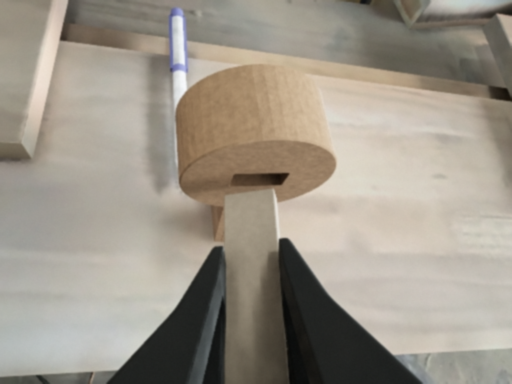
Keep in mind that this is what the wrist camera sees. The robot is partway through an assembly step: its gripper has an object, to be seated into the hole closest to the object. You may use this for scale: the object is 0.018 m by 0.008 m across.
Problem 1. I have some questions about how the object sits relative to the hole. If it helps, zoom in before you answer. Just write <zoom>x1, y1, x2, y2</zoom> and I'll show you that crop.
<zoom>90, 134, 340, 384</zoom>
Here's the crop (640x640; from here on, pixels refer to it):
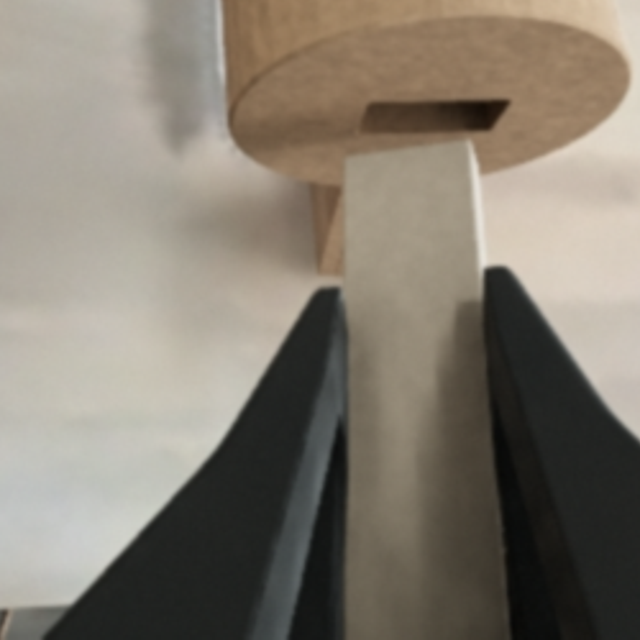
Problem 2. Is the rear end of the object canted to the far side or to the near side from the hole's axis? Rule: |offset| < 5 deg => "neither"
Near side
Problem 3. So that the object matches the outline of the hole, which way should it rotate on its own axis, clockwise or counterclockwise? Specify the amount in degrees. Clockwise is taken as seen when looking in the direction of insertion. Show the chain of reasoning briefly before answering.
Across its leading end, its midline runs from (350, 169) to (474, 152)
Matched to the hole, that would run from (348, 156) to (472, 165)
So it's rolled about 23° counterclockwise
Answer: Clockwise, 23 deg
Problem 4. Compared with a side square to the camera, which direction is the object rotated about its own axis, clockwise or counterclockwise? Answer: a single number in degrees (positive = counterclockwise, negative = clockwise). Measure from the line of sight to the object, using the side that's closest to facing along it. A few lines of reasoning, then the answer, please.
Across its leading end, its midline runs from (350, 169) to (474, 152)
Square to the camera, that would run from (348, 163) to (474, 157)
So it's rolled about 10° counterclockwise
Answer: 10
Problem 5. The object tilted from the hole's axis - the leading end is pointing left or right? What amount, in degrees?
Right, 4 deg
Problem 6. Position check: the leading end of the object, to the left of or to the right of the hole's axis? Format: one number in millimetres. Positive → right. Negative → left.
-3.9
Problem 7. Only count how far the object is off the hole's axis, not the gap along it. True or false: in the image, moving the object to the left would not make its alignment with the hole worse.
False
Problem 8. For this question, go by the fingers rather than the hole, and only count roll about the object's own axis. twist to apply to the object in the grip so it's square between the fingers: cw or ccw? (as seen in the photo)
cw
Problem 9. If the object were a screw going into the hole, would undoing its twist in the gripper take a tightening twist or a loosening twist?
It would take a tightening twist of 10 degrees.
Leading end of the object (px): (411, 160)
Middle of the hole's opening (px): (432, 117)
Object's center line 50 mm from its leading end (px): (428, 536)
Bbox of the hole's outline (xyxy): [355, 99, 512, 134]
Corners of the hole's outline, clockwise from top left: (368, 102), (512, 99), (490, 131), (355, 134)
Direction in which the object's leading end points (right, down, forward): [-0.05, -0.85, 0.52]
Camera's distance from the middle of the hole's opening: 13.6 cm
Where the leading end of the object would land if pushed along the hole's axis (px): (406, 120)
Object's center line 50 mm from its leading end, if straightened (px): (462, 538)
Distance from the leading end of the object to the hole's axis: 3.9 mm
